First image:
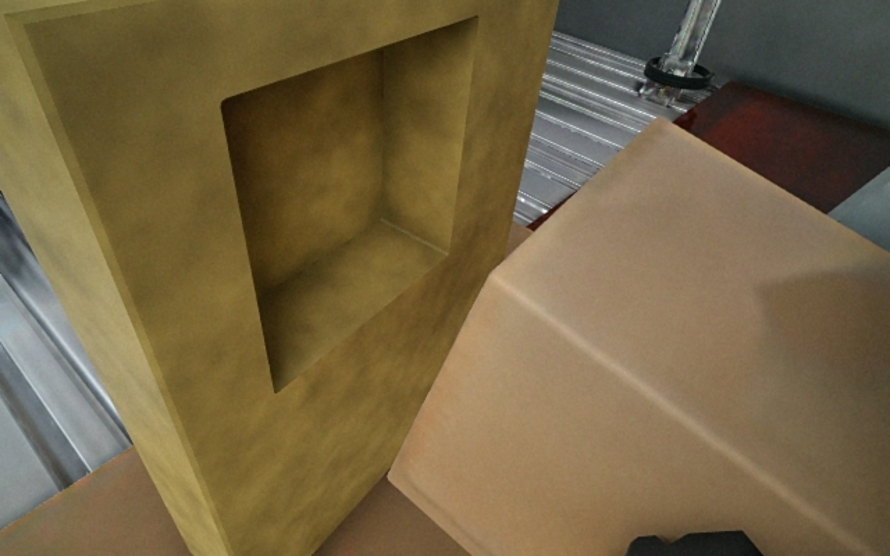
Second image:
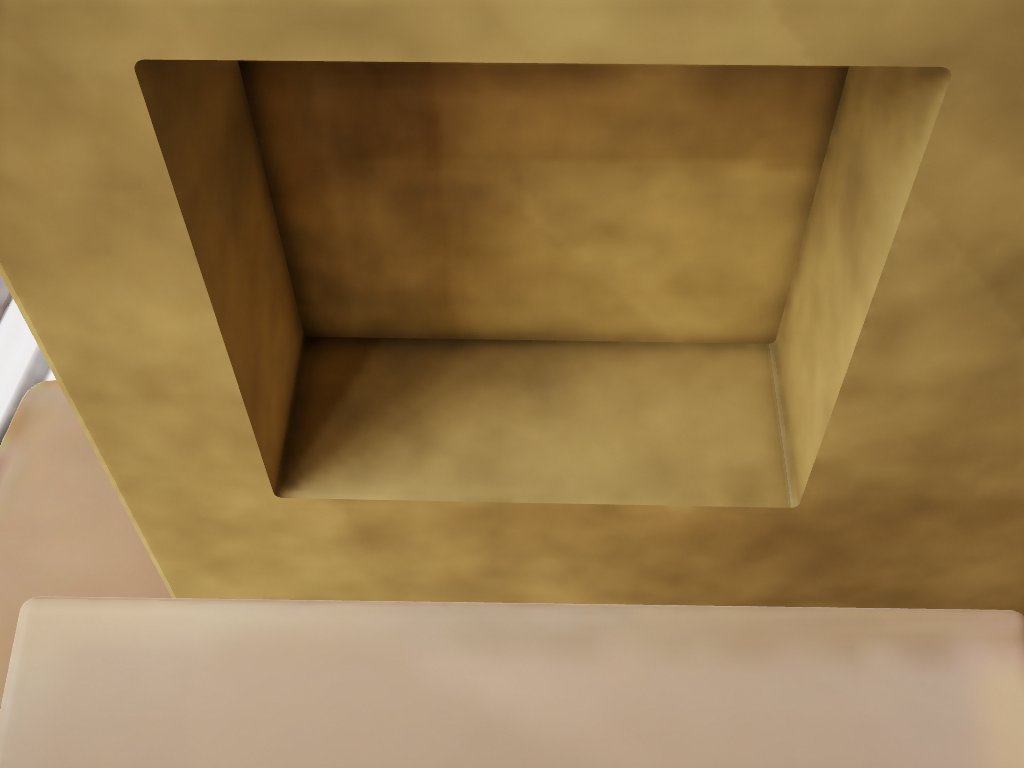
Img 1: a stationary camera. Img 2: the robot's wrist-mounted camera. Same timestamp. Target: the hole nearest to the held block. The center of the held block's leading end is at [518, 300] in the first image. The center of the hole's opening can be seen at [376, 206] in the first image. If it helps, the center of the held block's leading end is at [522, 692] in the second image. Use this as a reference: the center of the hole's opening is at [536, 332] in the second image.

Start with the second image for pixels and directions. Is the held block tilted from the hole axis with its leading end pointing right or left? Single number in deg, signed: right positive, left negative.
-1
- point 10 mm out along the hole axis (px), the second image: [534, 416]

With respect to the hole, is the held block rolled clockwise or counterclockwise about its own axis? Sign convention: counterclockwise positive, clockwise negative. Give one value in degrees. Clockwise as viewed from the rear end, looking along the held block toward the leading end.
0

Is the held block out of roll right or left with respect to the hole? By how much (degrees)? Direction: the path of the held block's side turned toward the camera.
0°
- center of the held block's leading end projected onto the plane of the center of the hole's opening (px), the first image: [374, 223]
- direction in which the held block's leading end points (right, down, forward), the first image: [-0.77, -0.59, 0.23]
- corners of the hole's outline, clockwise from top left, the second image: [131, 59], [954, 67], [797, 508], [275, 497]
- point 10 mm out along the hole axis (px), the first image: [414, 226]

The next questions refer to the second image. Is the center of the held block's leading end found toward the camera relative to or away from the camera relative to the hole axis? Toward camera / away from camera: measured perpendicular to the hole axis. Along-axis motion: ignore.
away

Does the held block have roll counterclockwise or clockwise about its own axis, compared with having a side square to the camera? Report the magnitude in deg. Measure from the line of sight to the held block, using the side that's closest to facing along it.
0°
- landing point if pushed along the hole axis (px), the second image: [530, 357]
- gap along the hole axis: 34.8 mm

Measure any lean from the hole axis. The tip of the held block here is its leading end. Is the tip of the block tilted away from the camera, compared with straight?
No

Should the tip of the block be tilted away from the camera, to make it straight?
Yes
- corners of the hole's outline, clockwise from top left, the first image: [218, 100], [479, 14], [448, 255], [274, 395]
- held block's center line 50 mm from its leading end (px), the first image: [768, 485]
